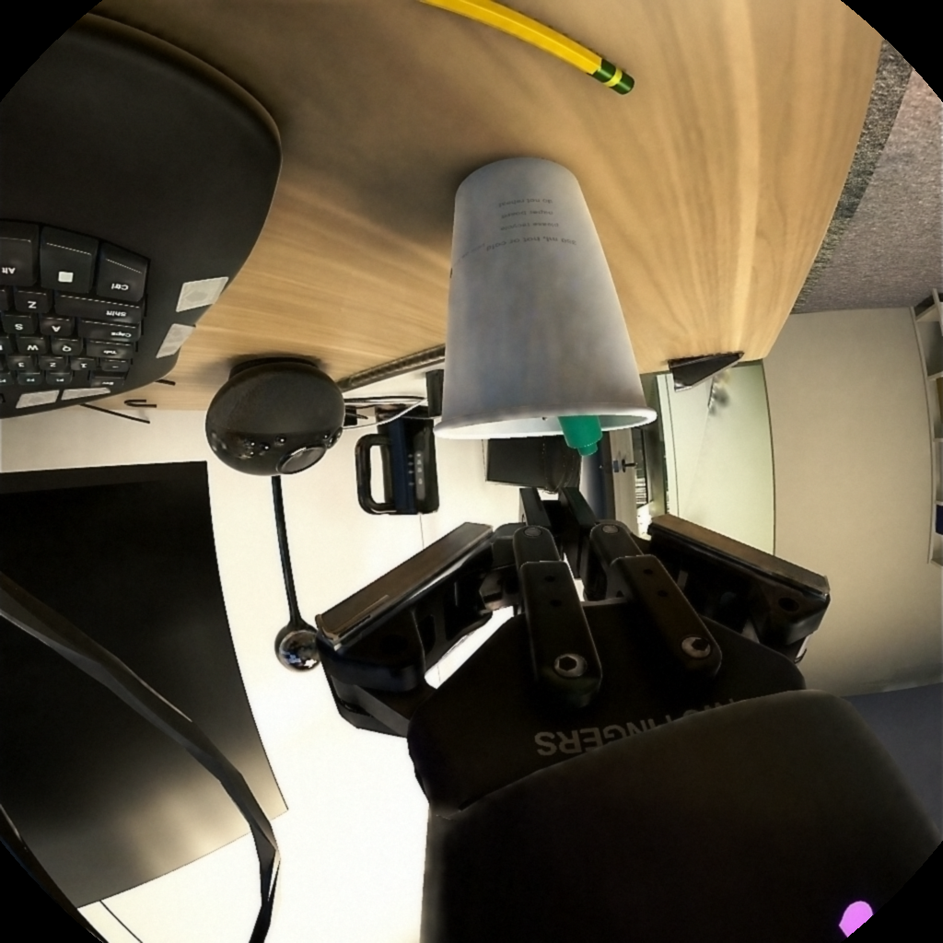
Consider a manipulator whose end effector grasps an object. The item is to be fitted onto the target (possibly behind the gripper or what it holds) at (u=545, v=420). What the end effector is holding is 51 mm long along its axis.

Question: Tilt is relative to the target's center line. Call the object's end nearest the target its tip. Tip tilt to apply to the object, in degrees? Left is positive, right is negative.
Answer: +3.3°
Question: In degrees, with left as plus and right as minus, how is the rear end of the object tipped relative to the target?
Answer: +3.3°
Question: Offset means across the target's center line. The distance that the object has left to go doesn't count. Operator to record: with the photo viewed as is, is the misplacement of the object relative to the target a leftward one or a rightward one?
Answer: Leftward
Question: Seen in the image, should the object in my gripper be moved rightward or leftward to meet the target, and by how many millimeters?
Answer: Rightward, 2.1 mm
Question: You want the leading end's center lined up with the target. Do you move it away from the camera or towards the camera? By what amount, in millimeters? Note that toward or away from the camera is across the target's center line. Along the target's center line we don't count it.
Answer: Hard to tell from this view: somewhere between 6.0 mm towards and 12.0 mm away. I'd look again from closer, or from another side.
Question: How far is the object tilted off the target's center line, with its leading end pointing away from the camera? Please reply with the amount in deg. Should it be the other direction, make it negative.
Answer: +3.6
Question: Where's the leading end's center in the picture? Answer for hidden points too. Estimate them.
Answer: (547, 500)
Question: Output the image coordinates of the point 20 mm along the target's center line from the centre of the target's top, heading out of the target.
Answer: (550, 469)
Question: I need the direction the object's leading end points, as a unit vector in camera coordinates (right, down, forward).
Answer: [-0.02, -1.00, 0.04]
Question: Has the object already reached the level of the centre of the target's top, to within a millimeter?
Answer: No
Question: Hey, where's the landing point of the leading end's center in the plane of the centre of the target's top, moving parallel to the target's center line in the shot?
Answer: (540, 420)
